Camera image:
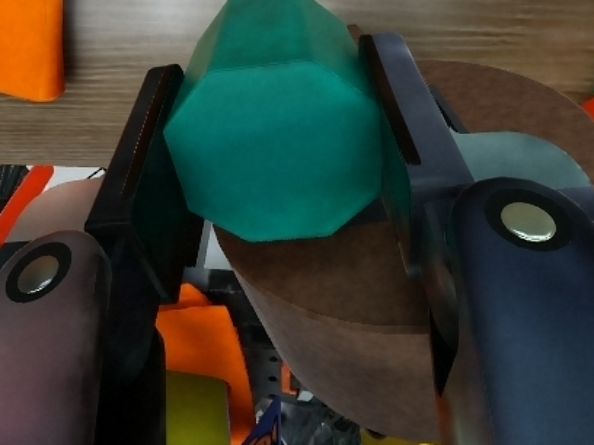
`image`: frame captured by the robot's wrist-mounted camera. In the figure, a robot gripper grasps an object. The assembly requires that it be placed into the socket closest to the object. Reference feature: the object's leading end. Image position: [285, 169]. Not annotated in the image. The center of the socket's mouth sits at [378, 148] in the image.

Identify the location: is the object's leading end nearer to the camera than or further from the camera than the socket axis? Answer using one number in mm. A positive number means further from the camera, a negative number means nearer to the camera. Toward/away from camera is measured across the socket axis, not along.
-14.4
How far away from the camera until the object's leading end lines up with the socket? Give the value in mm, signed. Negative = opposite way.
14.4
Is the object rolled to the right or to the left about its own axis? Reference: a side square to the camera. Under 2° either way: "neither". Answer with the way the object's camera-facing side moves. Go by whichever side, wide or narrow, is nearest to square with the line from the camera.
left
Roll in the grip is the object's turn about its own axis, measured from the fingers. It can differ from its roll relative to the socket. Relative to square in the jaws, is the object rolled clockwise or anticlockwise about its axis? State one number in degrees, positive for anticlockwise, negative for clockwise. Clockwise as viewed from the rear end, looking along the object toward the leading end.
0
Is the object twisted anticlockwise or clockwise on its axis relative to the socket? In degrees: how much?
1° anticlockwise
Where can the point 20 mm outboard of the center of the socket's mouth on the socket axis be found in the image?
[363, 87]
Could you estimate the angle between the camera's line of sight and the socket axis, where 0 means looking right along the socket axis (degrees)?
51
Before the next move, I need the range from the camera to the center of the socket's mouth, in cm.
11.5 cm
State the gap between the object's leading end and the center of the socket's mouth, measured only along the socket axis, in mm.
12.8
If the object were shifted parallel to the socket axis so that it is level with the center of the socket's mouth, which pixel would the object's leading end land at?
[299, 207]
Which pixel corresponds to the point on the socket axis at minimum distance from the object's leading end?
[369, 110]
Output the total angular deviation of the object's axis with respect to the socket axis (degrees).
10
